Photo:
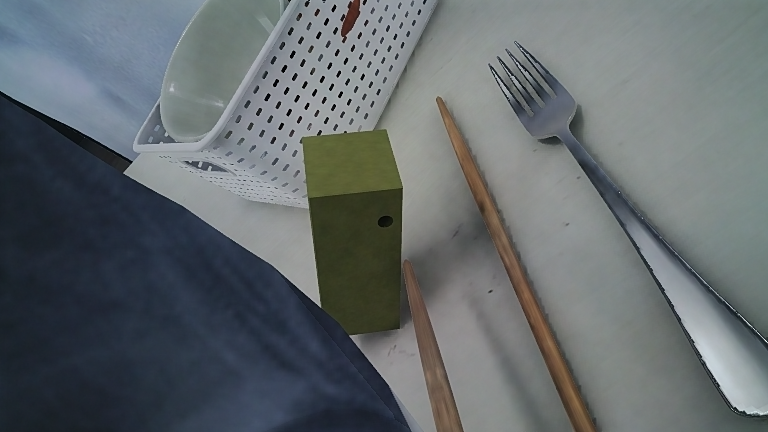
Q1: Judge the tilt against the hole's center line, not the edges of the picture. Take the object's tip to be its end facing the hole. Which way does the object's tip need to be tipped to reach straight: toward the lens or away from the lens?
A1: Toward the lens, by 12°.
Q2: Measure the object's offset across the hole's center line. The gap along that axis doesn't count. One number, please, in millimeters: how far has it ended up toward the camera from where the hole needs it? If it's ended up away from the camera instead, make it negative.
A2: -19 mm
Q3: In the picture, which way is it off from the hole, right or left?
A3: right
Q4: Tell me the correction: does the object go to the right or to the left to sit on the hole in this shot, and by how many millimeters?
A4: To the left, 4 millimeters
